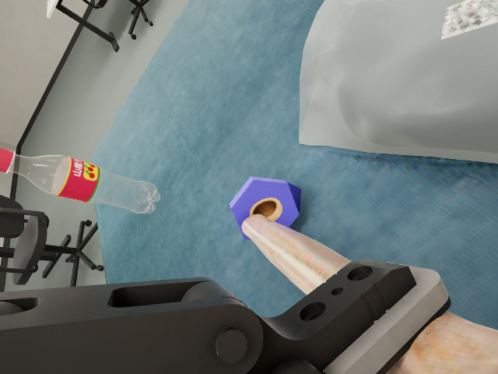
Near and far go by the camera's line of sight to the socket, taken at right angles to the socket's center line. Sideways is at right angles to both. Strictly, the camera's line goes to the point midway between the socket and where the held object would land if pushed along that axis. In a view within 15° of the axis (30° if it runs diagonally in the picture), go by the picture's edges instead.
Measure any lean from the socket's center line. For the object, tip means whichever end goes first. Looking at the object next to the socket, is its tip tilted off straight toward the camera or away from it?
Its tip is tilted off away from the camera.

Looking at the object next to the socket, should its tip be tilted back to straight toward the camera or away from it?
Its tip should be tilted back toward the camera.

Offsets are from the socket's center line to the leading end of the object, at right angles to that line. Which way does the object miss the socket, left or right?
left

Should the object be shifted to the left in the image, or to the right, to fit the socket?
It should be shifted to the right.

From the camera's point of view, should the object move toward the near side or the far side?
Toward the near side.

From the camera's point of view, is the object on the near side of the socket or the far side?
The far side.

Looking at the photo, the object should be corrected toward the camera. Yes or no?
Yes
